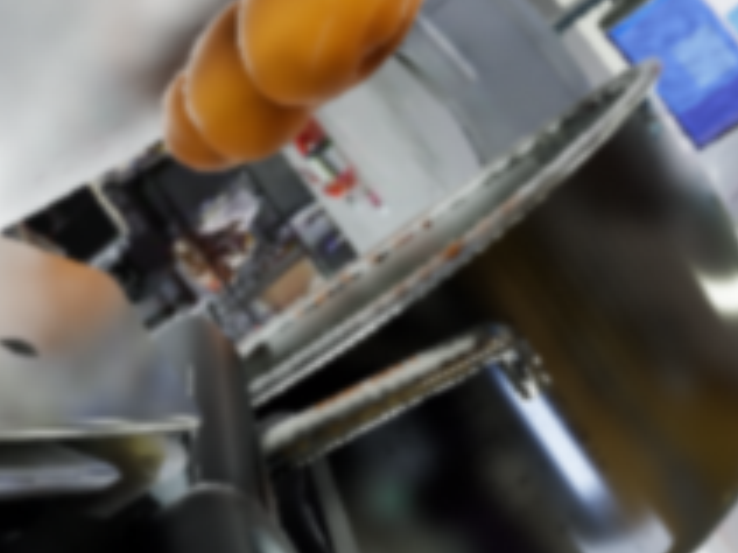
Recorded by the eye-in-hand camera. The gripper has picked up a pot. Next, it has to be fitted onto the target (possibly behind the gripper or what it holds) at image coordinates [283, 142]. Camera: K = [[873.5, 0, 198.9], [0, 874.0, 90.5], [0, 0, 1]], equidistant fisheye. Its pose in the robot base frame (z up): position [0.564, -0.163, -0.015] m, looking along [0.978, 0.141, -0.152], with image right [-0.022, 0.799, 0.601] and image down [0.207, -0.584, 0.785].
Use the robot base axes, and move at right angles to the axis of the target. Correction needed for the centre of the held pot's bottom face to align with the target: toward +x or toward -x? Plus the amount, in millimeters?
Hard to tell from this view: probably between 19.0 mm -x and 5.0 mm -x. A closer look or another angle would help.
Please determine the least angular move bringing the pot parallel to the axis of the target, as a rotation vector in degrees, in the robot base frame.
[-2, 3, 0]
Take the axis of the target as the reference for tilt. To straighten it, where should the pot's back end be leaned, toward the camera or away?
It should be leaned away from the camera.
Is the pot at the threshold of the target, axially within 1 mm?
no
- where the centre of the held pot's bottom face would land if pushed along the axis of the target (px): (278, 149)
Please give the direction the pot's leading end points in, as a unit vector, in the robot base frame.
[0.06, 0.04, -1.00]
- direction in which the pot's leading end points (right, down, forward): [-0.57, -0.80, 0.22]
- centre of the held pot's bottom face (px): (368, 267)
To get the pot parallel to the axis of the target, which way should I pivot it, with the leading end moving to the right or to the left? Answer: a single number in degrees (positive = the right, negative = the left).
-2
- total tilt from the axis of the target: 4°
